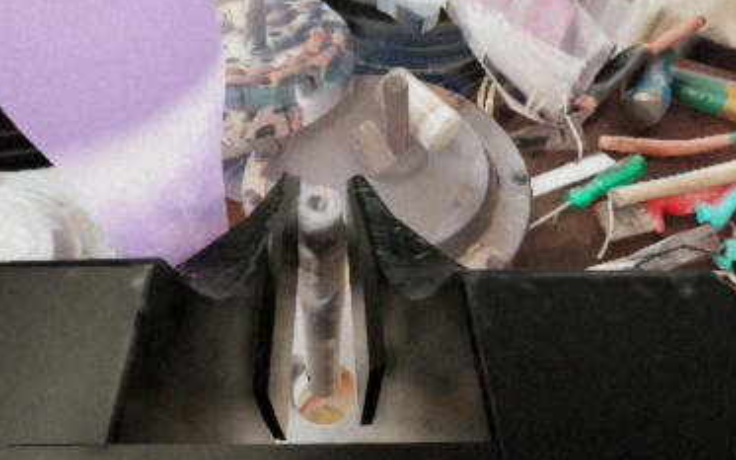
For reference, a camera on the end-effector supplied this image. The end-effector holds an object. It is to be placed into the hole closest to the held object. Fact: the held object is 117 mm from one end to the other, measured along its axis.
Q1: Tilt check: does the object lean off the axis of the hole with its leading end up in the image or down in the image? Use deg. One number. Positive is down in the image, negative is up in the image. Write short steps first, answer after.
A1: Leading end at (323, 382)
50 mm back along its center line: (322, 326)
If it were straight, that would be at (321, 343)
The difference has a component of 17.4 px up in the image
At about 2.81 px/mm, that's 17.4 / 2.81 = 6.2 mm
Its top leans asin(6.2 / 50) = 7° that way, so its leading end points down in the image
Final answer: 7
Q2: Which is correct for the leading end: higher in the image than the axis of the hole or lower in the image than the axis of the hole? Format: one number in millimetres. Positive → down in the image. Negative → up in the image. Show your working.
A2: Leading end at (323, 382), hole at (324, 390)
Gap along the axis ≈ 5.6 mm
Pushed straight in, it lands at (324, 385)
Its miss has a component of 4.9 px up in the image
Scale that way ≈ 2.42 px/mm
Offset = 4.9 / 2.42 = 2.0 mm
Final answer: -2.0
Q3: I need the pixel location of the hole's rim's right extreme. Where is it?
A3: (356, 390)
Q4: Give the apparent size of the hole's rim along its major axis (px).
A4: 67 px
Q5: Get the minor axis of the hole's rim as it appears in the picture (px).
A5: 63 px
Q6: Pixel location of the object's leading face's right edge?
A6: (340, 382)
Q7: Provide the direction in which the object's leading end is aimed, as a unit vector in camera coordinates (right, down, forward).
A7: [0.00, 0.68, 0.74]
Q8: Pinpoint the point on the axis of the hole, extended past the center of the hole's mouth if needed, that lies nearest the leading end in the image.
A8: (324, 387)
